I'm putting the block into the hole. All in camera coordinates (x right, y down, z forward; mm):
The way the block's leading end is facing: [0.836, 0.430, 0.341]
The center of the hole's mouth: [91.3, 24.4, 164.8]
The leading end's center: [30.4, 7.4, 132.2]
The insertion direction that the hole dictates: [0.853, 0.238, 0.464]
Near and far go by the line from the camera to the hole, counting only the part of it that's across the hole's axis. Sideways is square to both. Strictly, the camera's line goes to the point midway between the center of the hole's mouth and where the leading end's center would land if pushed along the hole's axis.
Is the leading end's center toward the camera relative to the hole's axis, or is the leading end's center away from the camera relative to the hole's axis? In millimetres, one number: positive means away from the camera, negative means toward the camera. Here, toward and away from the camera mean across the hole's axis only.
0.5
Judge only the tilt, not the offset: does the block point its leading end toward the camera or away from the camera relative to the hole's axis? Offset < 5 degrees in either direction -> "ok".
Toward
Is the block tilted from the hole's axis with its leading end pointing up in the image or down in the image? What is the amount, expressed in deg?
11 degrees down
